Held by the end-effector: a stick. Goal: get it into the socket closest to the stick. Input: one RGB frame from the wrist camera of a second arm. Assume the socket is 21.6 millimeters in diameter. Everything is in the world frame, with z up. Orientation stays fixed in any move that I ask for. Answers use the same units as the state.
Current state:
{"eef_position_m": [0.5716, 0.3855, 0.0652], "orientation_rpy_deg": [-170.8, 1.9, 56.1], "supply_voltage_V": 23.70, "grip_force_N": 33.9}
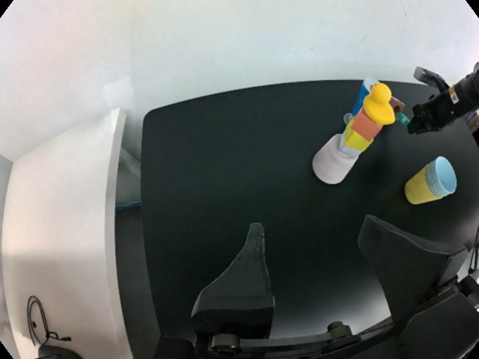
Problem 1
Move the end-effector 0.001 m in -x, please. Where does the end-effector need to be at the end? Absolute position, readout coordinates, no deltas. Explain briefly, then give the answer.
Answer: Now at [0.5716, 0.3855, 0.0652]
Move by [-0.0010, 0.0000, 0.0000]
x: 0.5716 - 0.0010 = 0.5706
y: 0.3855 + 0.0000 = 0.3855
z: 0.0652 + 0.0000 = 0.0652
=> [0.5706, 0.3855, 0.0652]
